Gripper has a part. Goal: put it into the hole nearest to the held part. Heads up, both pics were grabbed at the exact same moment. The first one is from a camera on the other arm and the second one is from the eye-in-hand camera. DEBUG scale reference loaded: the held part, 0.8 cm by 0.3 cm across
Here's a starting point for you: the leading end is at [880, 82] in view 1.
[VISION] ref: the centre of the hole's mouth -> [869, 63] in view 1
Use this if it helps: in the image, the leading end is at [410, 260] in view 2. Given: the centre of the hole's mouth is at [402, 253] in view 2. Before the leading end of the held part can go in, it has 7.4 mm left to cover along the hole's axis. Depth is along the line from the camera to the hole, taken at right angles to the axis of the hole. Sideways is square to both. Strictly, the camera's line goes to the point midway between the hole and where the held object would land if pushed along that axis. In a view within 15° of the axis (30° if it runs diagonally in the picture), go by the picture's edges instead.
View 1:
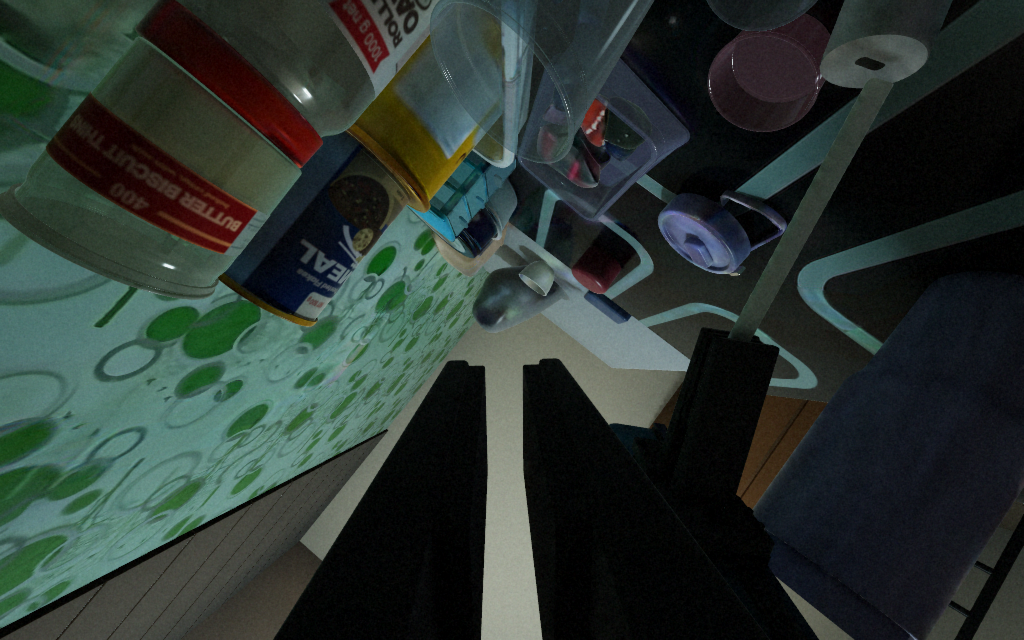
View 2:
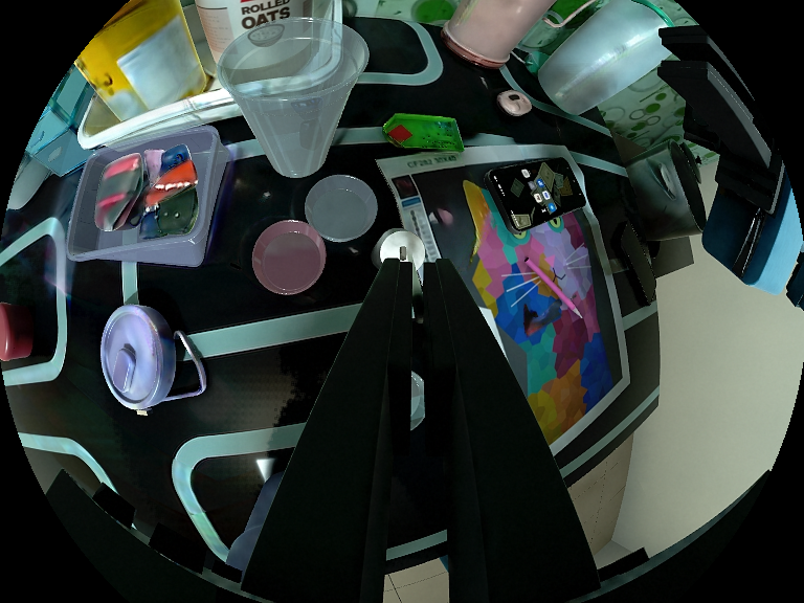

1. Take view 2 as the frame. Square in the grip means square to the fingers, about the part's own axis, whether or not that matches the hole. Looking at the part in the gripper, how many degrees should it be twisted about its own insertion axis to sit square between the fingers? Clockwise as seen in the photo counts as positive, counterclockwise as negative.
10°
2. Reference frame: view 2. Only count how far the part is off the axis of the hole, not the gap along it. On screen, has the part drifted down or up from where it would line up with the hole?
Down
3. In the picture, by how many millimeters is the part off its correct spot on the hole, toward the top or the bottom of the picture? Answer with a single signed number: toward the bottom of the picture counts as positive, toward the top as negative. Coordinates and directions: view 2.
+3.3 mm
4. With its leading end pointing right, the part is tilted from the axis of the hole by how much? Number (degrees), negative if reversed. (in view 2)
7
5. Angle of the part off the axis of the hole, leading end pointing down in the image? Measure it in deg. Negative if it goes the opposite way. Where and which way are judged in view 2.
3
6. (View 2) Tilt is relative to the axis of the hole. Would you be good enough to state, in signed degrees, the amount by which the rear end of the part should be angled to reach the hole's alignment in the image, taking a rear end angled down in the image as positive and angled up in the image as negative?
+3°
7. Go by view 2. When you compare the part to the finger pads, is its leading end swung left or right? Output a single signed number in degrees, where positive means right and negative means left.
-2
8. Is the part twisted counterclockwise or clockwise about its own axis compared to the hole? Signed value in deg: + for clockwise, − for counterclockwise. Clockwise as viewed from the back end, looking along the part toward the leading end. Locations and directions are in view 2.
-10
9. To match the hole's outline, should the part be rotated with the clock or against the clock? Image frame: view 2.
with
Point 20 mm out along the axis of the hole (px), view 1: [847, 119]
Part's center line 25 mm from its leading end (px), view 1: [840, 153]
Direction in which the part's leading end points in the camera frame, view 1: [0.36, -0.91, -0.22]
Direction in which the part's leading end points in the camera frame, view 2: [0.01, -0.25, 0.97]
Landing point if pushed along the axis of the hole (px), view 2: [408, 258]
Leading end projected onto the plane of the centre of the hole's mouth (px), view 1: [889, 60]
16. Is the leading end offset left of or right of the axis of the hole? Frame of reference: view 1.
Right
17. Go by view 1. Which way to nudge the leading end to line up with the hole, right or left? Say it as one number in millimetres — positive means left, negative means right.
5.0
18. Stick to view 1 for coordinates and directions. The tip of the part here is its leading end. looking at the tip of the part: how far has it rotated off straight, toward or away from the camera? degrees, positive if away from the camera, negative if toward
-4°
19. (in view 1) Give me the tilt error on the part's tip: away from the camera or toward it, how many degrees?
Toward the camera, 4°
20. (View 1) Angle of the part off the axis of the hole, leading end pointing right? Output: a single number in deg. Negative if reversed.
7
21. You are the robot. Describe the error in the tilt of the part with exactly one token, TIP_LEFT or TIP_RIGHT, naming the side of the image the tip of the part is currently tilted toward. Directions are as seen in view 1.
TIP_RIGHT
